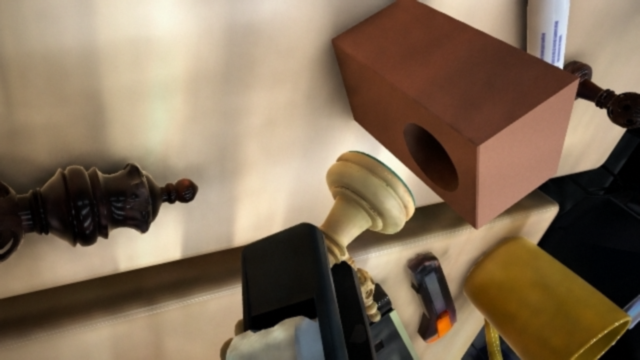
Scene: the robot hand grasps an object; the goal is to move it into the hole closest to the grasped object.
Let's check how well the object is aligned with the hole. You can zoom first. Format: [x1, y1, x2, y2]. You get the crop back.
[260, 20, 570, 330]
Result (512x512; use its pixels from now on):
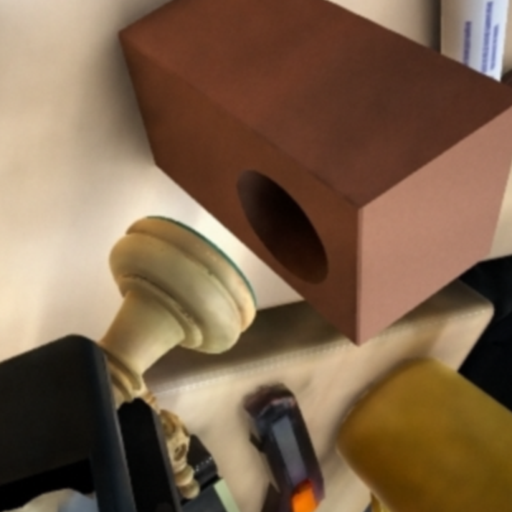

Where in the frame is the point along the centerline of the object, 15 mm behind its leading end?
(145, 325)

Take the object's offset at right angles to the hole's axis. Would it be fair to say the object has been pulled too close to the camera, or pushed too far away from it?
pulled

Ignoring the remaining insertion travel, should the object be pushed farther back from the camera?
Yes.

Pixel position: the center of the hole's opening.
(279, 226)

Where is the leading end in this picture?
(194, 267)

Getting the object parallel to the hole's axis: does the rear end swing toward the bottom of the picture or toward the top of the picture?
Up

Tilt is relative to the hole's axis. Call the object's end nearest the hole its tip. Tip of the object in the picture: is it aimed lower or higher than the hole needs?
higher

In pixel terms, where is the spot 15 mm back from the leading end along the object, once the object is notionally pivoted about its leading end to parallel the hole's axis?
(129, 310)

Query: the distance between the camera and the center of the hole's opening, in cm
15.6 cm

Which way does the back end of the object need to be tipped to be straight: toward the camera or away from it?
The back end needs to be tipped away from the camera.

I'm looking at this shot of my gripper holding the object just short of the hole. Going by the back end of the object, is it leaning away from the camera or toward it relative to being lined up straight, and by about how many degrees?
Toward the camera, 9°

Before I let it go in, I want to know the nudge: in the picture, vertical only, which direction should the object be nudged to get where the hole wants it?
Down

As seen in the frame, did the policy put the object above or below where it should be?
Above

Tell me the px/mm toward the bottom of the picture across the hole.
4.6

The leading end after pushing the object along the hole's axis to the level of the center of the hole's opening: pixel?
(299, 198)

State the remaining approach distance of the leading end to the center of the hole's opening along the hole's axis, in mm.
25 mm

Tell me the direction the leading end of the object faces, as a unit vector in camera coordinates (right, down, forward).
[0.64, -0.70, 0.31]
